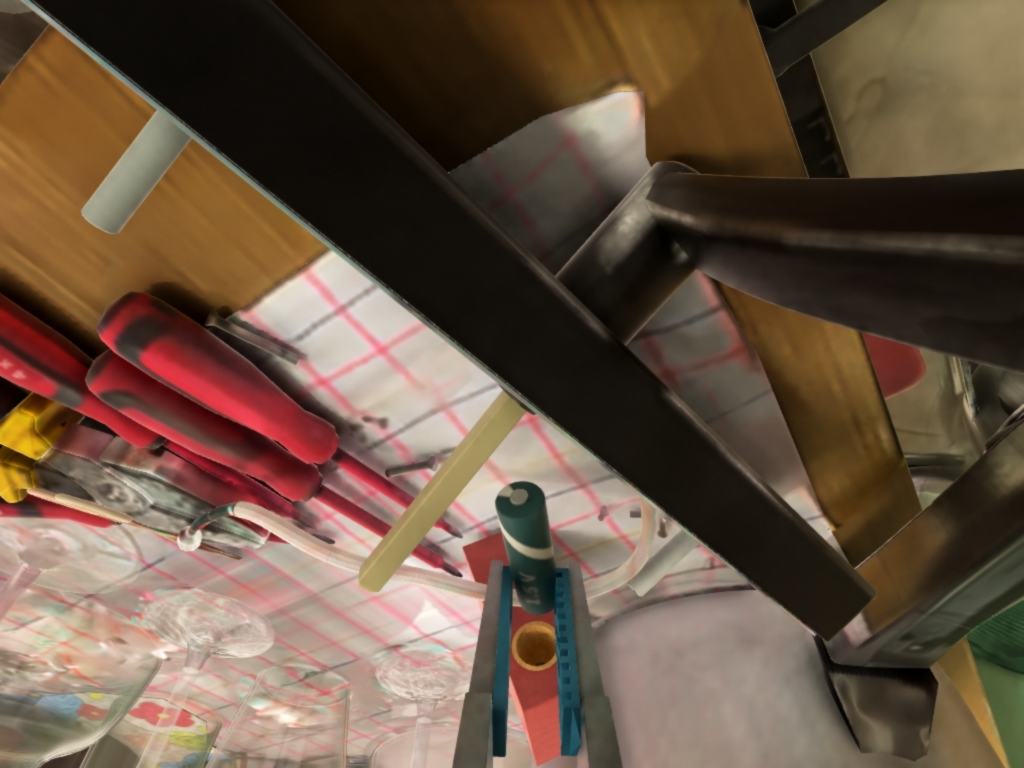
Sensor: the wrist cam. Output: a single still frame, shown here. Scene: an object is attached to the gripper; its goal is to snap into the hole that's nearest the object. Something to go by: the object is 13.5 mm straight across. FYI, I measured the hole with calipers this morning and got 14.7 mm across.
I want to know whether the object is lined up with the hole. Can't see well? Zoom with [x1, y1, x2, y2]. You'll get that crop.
[480, 450, 740, 710]
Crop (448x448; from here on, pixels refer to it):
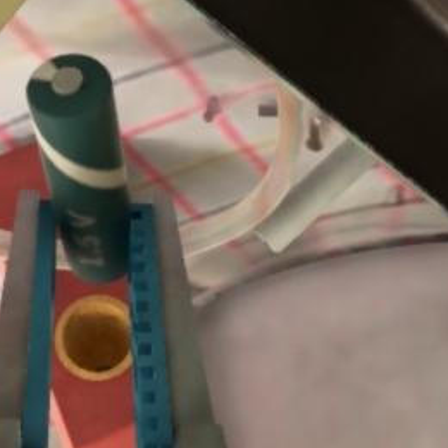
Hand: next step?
Move the object 3.8 mm left and 2.9 mm away from the camera. Then guide it straight in.
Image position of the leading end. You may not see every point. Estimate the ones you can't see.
[102, 251]
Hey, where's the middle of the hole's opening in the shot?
[97, 336]
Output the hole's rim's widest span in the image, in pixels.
72 px
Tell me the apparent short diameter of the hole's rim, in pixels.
69 px
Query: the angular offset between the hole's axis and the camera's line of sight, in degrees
27 degrees
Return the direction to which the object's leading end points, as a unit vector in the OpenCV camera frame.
[0.14, 0.79, 0.60]
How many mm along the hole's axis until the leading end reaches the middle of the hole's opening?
35.6 mm
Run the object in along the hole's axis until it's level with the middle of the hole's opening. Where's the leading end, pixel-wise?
[118, 346]
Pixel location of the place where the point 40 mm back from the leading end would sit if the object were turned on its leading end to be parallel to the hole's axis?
[79, 111]
